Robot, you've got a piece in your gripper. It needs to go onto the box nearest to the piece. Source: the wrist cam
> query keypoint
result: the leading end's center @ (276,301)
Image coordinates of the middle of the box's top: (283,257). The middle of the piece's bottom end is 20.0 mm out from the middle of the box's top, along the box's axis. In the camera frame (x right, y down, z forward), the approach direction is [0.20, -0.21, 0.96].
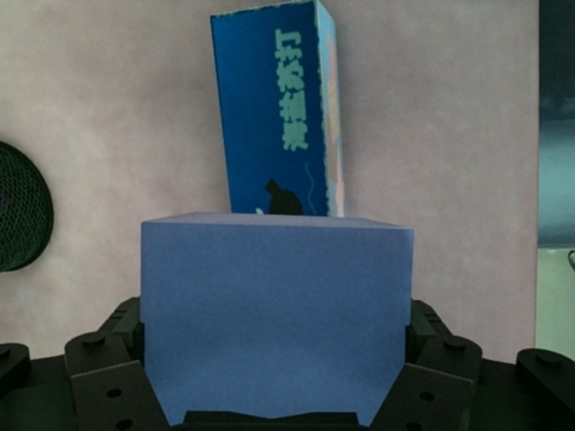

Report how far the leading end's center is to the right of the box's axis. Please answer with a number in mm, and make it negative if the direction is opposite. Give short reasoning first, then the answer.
Leading end at (276,301), box at (283,257)
Gap along the axis ≈ 20.0 mm
Pushed straight on, it lands at (286,284)
Its miss has a component of 3.3 px to the right
Scale that way ≈ 2.2 px/mm
Offset = 3.3 / 2.2 = 1.5 mm
So: 1.5
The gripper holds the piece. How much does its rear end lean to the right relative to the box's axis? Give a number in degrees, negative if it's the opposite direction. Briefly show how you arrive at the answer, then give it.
Leading end at (276,301)
50 mm back along its center line: (274,338)
If it were straight, that would be at (240,364)
The difference has a component of 33.5 px to the right
At about 3.23 px/mm, that's 33.5 / 3.23 = 10.4 mm
Its rear end leans asin(10.4 / 50) = 12° that way, so its leading end points to the left
So: 12
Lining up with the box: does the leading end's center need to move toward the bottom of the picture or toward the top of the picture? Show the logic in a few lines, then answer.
Leading end at (276,301), box at (283,257)
Gap along the axis ≈ 20.0 mm
Pushed straight on, it lands at (286,284)
Its miss has a component of 26.9 px toward the bottom of the picture
Scale that way ≈ 2.14 px/mm
Offset = 26.9 / 2.14 = 12.6 mm
So: up
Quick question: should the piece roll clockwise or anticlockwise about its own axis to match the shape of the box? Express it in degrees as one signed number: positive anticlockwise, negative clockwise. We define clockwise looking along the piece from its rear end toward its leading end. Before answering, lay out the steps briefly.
Across its leading end, its midline runs from (191,298) to (361,304)
Matched to the box, that would run from (191,307) to (361,295)
So it's rolled about 6° clockwise
So: 6
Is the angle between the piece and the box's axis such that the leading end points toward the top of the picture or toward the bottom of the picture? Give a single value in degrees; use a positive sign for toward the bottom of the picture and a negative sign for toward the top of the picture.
10
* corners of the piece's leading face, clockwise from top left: (194,211), (365,218), (357,388), (188,382)
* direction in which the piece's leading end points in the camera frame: [-0.01, -0.03, 1.00]
